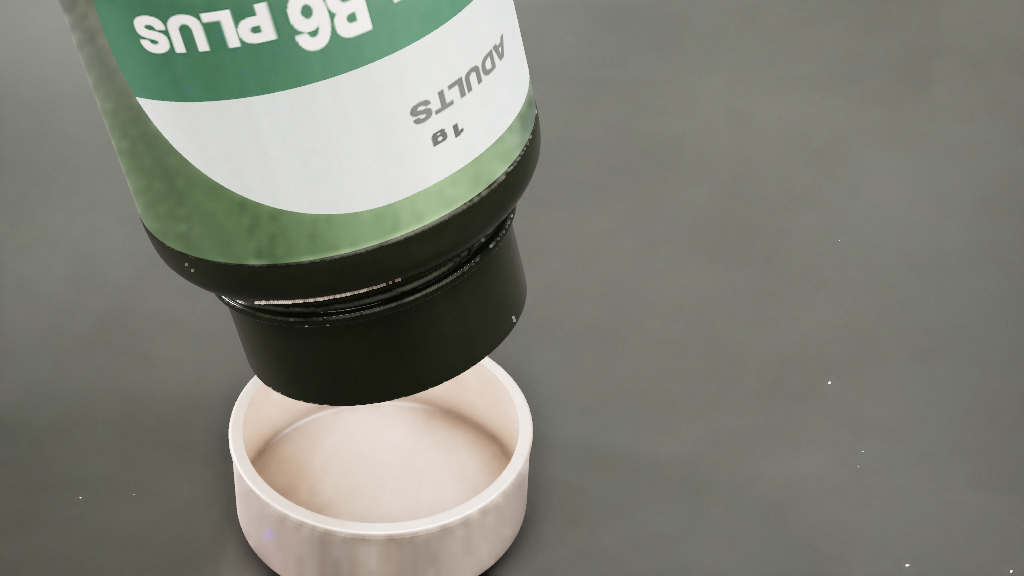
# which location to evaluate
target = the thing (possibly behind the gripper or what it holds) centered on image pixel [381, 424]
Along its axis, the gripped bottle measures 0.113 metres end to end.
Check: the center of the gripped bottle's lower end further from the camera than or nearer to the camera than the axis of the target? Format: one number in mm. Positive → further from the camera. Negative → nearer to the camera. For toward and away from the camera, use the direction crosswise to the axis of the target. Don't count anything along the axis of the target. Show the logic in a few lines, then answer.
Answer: Bottom at (386, 314), target at (381, 424)
Gap along the axis ≈ 27.9 mm
Pushed straight in, it lands at (387, 437)
Its miss has a component of 13.8 px nearer to the camera
Scale that way ≈ 3.9 px/mm
Offset = 13.8 / 3.9 = 3.5 mm
Final answer: -3.5

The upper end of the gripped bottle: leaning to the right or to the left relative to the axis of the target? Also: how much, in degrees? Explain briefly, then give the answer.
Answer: Bottom at (386, 314)
50 mm back along its center line: (306, 50)
If it were straight, that would be at (383, 54)
The difference has a component of 77.6 px to the left
At about 6.72 px/mm, that's 77.6 / 6.72 = 11.5 mm
Its upper end leans asin(11.5 / 50) = 13° that way, so its bottom points to the right
Final answer: 13° left

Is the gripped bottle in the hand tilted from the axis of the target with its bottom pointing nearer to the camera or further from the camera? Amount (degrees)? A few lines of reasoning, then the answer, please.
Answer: If it were straight, the gripped bottle would be seen about 51° from end-on
It's seen about 56° from end-on
Its upper end leans 56 - 51 = 5° further from the camera, so its bottom points nearer to the camera
Final answer: 5° nearer

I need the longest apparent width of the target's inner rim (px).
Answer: 278

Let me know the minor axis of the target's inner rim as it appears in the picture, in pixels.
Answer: 187

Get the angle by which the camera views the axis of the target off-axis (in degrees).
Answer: 47
